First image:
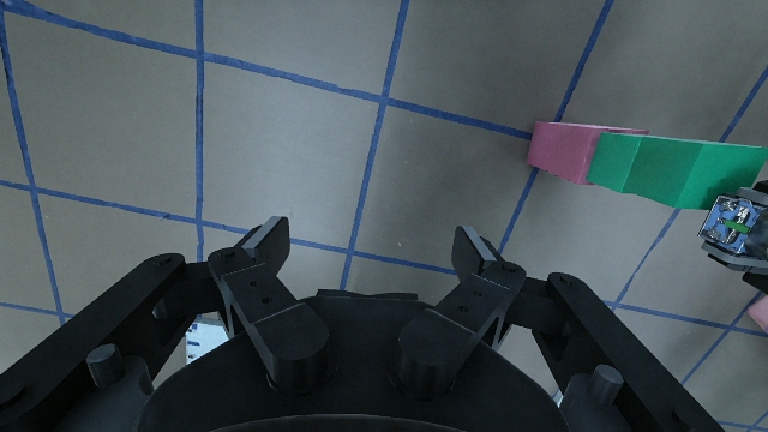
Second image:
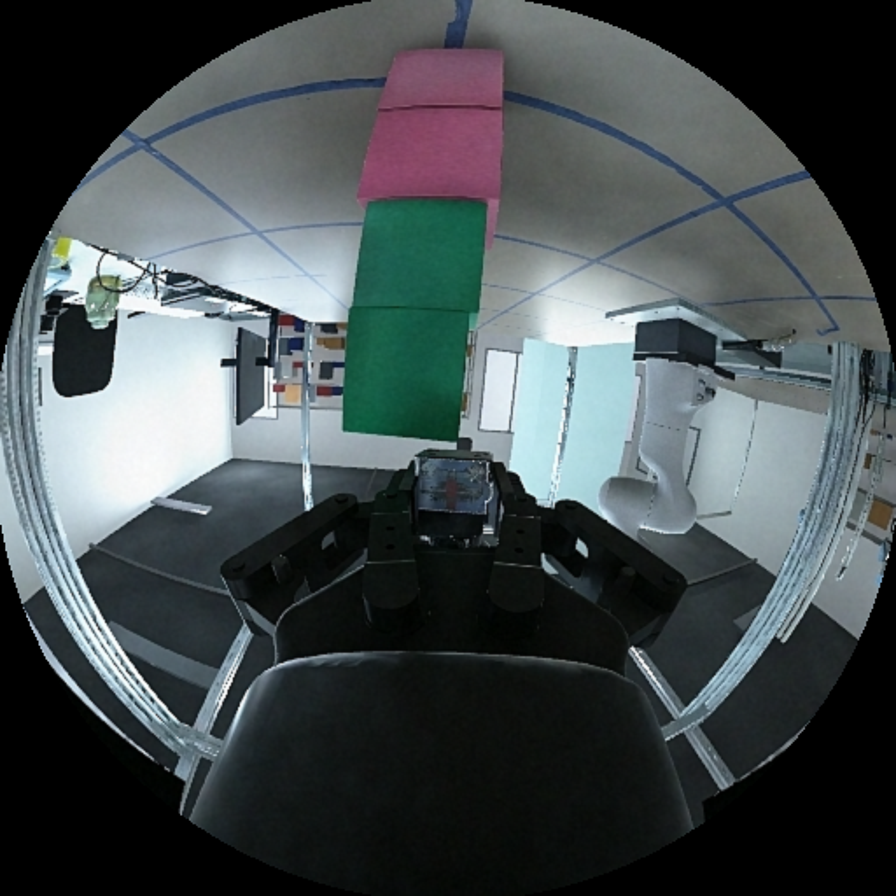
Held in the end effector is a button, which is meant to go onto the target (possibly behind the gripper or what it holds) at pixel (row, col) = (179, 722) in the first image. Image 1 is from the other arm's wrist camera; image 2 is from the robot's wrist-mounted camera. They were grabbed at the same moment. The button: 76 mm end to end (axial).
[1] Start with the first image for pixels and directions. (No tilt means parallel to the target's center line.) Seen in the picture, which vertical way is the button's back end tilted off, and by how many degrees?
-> Down, 1.9°
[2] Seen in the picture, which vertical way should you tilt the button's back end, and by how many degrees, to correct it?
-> Up, 1.9°
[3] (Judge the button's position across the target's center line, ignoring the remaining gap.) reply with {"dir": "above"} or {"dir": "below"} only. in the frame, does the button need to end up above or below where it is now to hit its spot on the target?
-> {"dir": "above"}
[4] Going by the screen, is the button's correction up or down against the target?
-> The correction is up on the screen.
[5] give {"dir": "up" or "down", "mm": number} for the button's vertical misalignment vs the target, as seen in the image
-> {"dir": "down", "mm": 22.5}
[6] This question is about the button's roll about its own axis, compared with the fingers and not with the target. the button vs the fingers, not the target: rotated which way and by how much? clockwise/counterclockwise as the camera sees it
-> counterclockwise, 6.8°
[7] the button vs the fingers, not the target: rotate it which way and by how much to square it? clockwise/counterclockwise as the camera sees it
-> clockwise, 6.8°
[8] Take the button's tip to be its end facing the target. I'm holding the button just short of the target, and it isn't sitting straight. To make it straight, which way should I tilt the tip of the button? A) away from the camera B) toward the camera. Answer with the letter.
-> A
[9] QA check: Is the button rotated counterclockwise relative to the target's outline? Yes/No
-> Yes
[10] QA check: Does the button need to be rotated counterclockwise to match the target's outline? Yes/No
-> No
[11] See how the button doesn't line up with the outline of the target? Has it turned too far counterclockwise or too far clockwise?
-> counterclockwise
